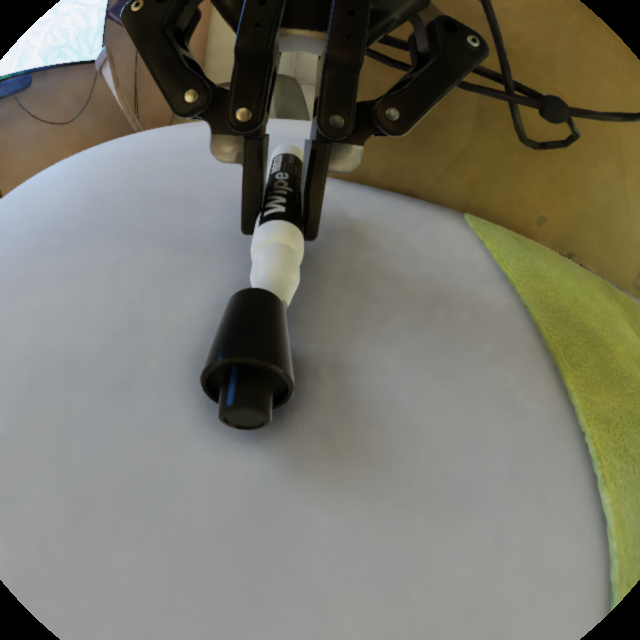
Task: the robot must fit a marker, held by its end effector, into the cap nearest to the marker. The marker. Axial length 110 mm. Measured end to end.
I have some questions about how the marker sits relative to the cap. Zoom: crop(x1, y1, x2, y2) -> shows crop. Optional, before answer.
crop(180, 210, 340, 370)
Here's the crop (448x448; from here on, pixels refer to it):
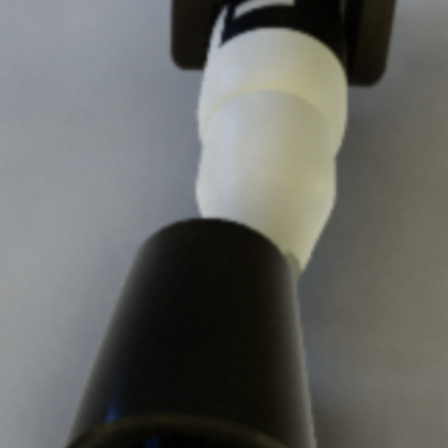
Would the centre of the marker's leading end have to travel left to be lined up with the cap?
Yes
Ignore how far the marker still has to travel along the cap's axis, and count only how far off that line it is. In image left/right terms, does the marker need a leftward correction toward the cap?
Yes
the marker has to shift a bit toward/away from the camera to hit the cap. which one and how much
toward, 0.7 mm
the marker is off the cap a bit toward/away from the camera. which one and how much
away, 0.7 mm
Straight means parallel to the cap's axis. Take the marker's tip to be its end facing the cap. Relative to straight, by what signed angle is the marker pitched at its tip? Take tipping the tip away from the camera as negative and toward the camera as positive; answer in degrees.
-10.1°
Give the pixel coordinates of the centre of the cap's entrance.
x=211, y=285
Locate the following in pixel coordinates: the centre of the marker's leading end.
x=259, y=269
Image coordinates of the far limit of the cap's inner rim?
x=207, y=342
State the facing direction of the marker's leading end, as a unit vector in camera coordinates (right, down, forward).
[0.05, 0.79, -0.61]
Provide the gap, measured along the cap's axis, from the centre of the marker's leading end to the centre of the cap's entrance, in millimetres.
3.8
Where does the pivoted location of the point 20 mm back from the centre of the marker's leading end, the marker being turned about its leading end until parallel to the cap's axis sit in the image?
x=268, y=158
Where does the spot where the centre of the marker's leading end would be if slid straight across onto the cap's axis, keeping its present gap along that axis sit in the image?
x=215, y=259
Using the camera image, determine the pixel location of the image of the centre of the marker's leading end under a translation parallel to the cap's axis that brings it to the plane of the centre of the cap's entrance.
x=257, y=295
